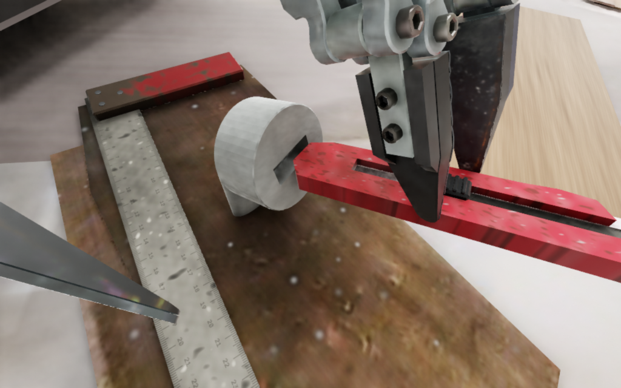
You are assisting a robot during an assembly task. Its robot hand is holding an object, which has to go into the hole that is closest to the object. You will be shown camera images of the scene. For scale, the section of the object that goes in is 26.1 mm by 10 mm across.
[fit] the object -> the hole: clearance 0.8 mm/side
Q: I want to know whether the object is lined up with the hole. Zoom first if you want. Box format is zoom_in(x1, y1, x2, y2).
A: zoom_in(210, 0, 560, 350)
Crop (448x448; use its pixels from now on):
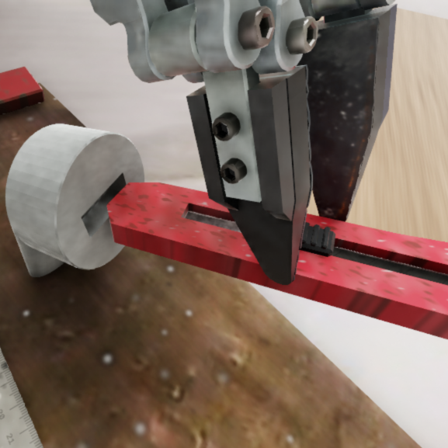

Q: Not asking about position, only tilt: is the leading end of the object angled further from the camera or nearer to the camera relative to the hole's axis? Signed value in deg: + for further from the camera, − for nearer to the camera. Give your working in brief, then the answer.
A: If it were straight, the object would be seen about 55° from end-on
It's seen about 65° from end-on
Its tail end leans 65 - 55 = 10° further from the camera, so its leading end points nearer to the camera
So: -10

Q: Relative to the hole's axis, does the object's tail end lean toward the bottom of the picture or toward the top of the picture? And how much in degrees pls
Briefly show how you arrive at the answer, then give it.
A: Leading end at [114, 206]
50 mm back along its center line: [243, 241]
If it were straight, that would be at [237, 244]
The difference has a component of 5.0 px toward the top of the picture
At about 3.05 px/mm, that's 5.0 / 3.05 = 1.6 mm
Its tail end leans asin(1.6 / 50) = 2° that way, so its leading end points toward the bottom of the picture
So: Up, 2 deg

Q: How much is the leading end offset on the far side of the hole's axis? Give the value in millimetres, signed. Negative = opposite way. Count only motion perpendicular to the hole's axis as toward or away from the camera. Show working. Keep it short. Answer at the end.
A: Leading end at [114, 206], hole at [106, 204]
Gap along the axis ≈ 3.9 mm
Pushed straight in, it lands at [106, 204]
Its miss has a component of 0.2 px nearer to the camera
Scale that way ≈ 1.49 px/mm
Offset = 0.2 / 1.49 = 0.1 mm
So: -0.1

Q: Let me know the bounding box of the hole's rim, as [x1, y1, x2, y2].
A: [81, 172, 129, 238]

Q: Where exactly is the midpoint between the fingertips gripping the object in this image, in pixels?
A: [308, 250]

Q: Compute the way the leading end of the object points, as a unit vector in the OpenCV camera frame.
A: [-0.90, -0.27, 0.35]

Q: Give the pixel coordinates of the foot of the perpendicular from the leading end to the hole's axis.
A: [114, 207]
